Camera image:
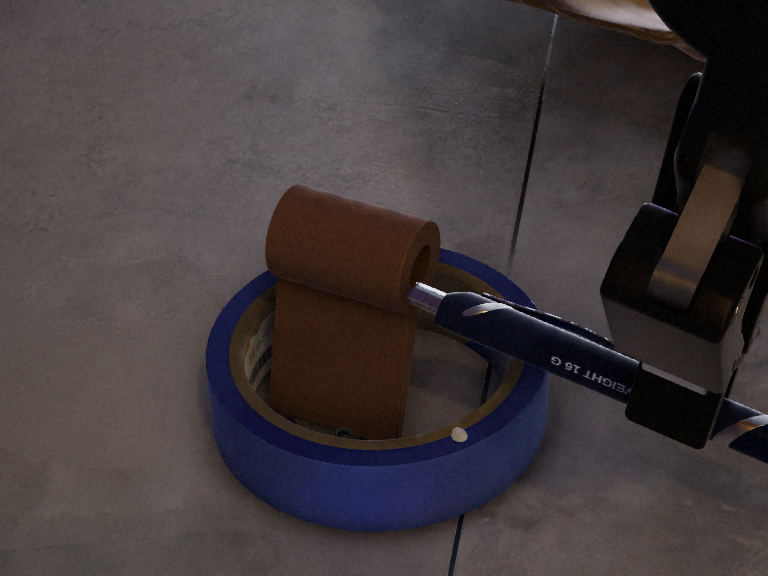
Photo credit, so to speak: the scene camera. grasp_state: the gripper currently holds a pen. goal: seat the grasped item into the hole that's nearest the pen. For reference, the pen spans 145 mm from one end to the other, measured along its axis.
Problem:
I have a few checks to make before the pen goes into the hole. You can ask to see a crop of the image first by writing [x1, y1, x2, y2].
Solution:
[330, 190, 570, 430]
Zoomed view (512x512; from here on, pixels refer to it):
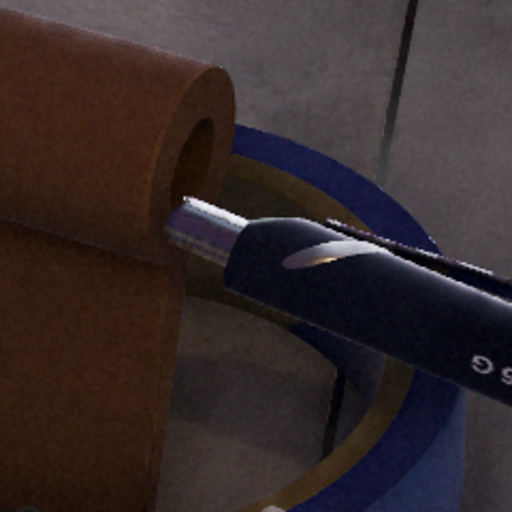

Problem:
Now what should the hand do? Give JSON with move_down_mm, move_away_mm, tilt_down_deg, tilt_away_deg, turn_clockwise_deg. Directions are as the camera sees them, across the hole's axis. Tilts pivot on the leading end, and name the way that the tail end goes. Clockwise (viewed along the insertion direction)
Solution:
{"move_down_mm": -6.8, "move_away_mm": 8.0, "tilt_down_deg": -6, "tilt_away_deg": -5, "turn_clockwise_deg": 0}

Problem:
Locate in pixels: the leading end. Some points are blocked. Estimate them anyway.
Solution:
[170, 216]

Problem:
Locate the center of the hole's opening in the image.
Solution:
[192, 165]

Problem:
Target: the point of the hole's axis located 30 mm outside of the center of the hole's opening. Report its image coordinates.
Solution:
[412, 228]

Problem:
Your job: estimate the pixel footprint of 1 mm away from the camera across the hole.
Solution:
2.7

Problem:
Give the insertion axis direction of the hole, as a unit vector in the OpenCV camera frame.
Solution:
[-0.90, -0.26, 0.36]

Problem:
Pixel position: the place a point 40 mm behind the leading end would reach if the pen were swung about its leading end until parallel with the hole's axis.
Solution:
[470, 302]

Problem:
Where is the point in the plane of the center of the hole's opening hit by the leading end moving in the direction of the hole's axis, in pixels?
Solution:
[156, 211]

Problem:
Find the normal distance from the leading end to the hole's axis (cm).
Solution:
1.05 cm
